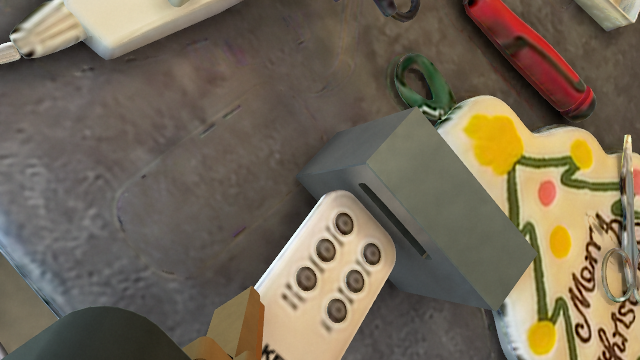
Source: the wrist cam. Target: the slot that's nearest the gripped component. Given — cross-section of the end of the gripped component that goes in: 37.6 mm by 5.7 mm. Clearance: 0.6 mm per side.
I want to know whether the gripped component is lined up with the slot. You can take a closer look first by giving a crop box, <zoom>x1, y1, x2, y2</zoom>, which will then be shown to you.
<zoom>230, 50, 540, 360</zoom>
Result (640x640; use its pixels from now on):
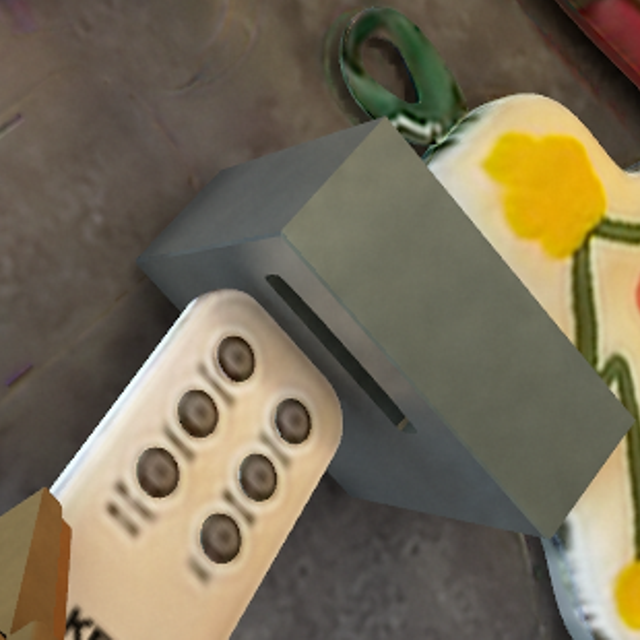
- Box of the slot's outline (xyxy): [266, 275, 415, 434]
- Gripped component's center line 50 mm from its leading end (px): (142,562)
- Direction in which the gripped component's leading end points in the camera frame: [0.50, -0.64, 0.58]
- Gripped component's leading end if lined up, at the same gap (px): (337,363)
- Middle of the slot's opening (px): (343,355)
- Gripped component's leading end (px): (287,343)
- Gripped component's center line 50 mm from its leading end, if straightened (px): (100,558)
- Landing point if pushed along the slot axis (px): (293,336)
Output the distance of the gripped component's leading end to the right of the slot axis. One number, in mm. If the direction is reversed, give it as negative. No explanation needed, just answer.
-9
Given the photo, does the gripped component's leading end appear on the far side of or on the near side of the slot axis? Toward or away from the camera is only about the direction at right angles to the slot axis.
Far side
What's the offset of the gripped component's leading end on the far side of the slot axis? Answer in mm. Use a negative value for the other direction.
9
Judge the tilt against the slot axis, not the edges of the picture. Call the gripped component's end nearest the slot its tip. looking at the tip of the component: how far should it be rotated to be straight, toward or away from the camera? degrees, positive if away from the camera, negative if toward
-16°
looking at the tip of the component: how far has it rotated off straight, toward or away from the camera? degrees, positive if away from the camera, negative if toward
+16°
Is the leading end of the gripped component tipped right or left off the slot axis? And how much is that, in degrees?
Left, 6°
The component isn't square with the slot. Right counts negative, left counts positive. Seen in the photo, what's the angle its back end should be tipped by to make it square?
6°
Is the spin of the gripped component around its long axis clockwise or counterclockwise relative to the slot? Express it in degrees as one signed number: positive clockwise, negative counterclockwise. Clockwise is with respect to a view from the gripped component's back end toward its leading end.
0
